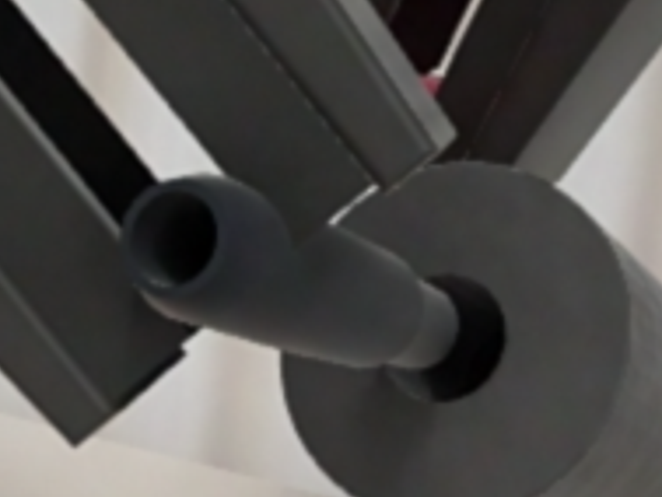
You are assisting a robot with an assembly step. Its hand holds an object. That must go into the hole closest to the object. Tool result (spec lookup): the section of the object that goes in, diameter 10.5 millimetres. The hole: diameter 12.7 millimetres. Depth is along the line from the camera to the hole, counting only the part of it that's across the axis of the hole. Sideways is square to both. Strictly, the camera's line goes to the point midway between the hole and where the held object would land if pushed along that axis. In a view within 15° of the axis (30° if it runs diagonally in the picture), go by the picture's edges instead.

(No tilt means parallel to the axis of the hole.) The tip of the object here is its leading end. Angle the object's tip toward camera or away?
toward
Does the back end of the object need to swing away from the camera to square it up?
Yes
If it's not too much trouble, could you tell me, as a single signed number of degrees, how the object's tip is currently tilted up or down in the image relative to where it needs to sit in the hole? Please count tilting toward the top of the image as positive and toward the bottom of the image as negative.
+3°
